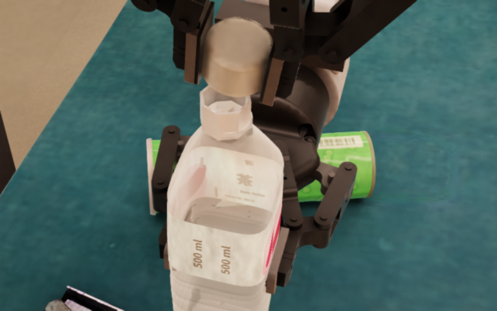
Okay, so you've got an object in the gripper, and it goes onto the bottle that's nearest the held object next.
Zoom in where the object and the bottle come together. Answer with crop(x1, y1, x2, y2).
crop(150, 0, 300, 150)
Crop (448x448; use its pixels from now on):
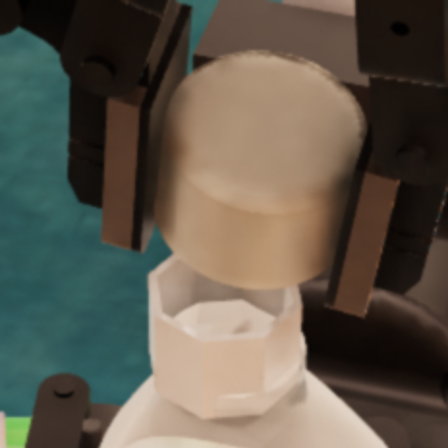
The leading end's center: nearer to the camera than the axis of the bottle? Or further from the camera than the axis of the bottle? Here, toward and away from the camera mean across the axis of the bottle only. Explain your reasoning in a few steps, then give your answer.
Leading end at (254, 209), bottle at (224, 289)
Gap along the axis ≈ 18.6 mm
Pushed straight on, it lands at (251, 295)
Its miss has a component of 5.7 px nearer to the camera
Scale that way ≈ 4.02 px/mm
Offset = 5.7 / 4.02 = 1.4 mm
Answer: Nearer
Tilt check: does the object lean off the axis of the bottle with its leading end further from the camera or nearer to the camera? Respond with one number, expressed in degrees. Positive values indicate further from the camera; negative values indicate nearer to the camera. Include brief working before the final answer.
Leading end at (254, 209)
20 mm back along its center line: (267, 128)
If it were straight, that would be at (257, 109)
The difference has a component of 16.4 px nearer to the camera
At about 4.02 px/mm, that's 16.4 / 4.02 = 4.1 mm
Its tail end leans asin(4.1 / 20) = 12° that way, so its leading end points further from the camera
Answer: +12
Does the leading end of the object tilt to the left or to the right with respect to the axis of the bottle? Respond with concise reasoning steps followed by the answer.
Leading end at (254, 209)
20 mm back along its center line: (267, 128)
If it were straight, that would be at (257, 109)
The difference has a component of 10.4 px to the right
At about 6.51 px/mm, that's 10.4 / 6.51 = 1.6 mm
Its tail end leans asin(1.6 / 20) = 5° that way, so its leading end points to the left
Answer: Left
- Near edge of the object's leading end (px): (250, 290)
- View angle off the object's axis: 39 deg
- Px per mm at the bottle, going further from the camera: 4.0
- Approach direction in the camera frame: [-0.03, 0.69, 0.72]
